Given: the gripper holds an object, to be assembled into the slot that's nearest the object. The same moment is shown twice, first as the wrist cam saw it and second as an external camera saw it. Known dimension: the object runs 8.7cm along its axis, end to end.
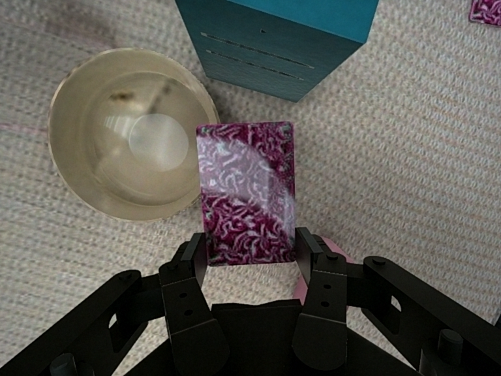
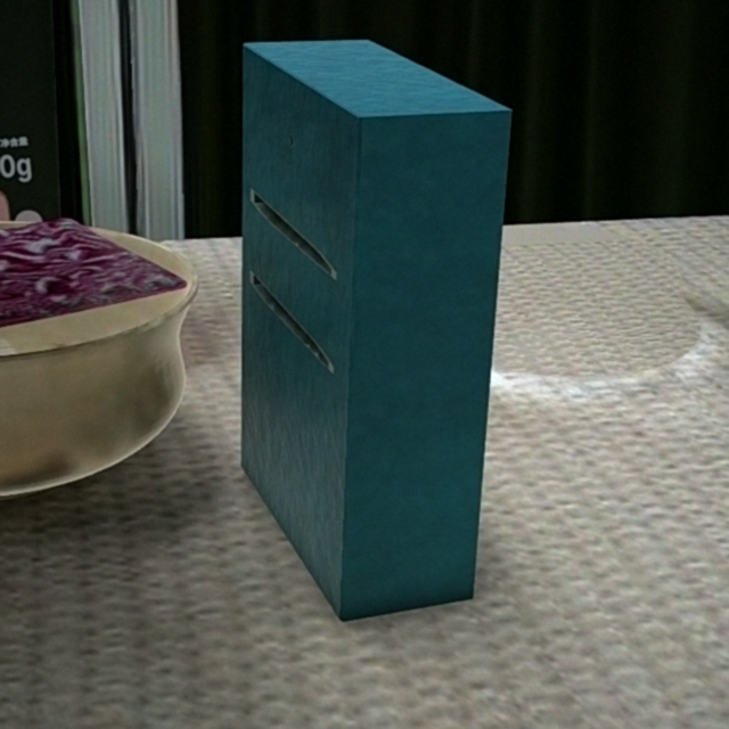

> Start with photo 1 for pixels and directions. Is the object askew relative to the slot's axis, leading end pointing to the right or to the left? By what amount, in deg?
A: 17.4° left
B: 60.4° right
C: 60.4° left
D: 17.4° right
A

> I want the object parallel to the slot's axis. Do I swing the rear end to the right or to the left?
Left

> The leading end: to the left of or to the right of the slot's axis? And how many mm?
2.4 mm right

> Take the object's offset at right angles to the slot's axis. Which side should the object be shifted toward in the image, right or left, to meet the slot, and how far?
Left, 2.4 mm

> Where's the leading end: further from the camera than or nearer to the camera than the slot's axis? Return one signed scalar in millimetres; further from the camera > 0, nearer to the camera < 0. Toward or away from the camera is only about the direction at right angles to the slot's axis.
0.2
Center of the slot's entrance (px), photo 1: (258, 51)
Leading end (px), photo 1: (245, 123)
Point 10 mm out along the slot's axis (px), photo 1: (254, 69)
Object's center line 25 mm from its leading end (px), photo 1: (247, 166)
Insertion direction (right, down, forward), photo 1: [0.25, -0.96, -0.12]
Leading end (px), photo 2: (126, 249)
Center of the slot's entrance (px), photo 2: (289, 233)
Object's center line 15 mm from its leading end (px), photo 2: (67, 260)
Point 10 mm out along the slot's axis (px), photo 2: (249, 236)
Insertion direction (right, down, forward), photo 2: [0.93, -0.10, 0.34]
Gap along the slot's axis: 39.8 mm
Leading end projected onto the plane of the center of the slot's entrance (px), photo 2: (293, 236)
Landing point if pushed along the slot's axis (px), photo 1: (262, 52)

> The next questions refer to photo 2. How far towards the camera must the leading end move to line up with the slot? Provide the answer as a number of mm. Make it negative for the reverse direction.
-2.2

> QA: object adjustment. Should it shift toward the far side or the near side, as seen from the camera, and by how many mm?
Far side, 2.2 mm
